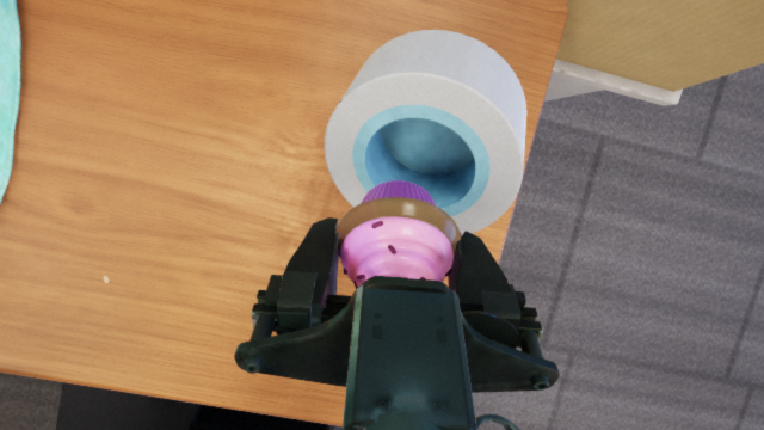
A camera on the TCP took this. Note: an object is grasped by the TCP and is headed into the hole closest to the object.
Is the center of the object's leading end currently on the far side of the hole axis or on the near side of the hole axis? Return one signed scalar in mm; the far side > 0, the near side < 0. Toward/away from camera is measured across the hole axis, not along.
5.2
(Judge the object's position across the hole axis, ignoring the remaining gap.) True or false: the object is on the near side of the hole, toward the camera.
False
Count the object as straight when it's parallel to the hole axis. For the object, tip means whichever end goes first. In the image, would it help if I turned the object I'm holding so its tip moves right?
Yes
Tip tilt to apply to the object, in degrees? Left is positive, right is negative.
-12°
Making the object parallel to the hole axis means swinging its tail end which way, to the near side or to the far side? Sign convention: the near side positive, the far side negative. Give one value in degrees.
1
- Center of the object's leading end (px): [398, 204]
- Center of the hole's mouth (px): [418, 167]
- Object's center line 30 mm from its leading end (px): [396, 256]
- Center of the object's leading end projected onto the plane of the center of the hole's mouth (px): [409, 173]
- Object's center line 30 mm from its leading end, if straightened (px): [381, 252]
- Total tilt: 12°
